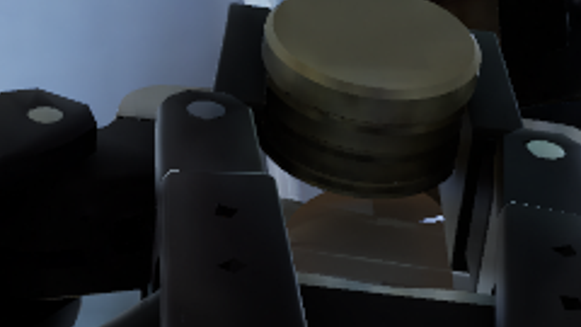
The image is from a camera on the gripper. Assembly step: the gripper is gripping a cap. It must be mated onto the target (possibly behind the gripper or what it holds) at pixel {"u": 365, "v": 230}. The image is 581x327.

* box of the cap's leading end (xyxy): [253, 75, 461, 200]
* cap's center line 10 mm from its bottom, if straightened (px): (350,72)
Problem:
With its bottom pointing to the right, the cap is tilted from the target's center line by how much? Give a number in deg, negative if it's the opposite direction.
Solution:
-13
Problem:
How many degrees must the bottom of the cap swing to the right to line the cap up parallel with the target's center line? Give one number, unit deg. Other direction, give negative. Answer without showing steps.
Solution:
13
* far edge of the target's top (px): (359,182)
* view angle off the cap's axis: 56 degrees
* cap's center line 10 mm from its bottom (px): (367,74)
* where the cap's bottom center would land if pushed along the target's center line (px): (368,227)
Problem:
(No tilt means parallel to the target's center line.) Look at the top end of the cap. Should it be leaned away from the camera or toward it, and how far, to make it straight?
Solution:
Away from the camera, 3 degrees
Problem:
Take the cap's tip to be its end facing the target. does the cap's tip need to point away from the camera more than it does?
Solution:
no
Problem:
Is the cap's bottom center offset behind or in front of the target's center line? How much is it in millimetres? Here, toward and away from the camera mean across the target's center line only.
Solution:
0.5 mm behind
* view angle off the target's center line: 54 degrees
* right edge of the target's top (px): (448,220)
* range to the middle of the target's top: 18.4 cm
